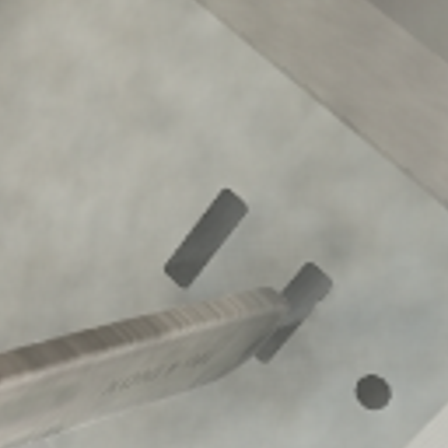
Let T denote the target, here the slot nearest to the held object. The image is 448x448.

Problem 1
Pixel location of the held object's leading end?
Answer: (261, 328)
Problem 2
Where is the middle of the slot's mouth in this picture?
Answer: (286, 313)
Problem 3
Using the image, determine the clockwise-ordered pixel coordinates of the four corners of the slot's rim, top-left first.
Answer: (309, 259), (335, 283), (264, 366), (239, 342)
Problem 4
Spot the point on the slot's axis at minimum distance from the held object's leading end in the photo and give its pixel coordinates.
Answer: (255, 324)
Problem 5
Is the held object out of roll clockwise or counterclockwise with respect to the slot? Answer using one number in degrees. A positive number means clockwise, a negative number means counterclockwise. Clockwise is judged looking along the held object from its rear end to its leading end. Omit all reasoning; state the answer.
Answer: 0
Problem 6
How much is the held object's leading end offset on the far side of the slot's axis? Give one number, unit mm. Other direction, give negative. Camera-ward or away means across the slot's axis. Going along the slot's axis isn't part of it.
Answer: -0.5
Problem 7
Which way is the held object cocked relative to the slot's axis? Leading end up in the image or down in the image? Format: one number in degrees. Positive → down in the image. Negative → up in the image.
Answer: 1
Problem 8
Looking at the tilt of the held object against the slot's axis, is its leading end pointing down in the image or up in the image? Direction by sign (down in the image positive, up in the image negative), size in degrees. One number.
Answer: 1
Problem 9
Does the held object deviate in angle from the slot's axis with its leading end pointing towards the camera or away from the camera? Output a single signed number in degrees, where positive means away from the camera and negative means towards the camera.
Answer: 5
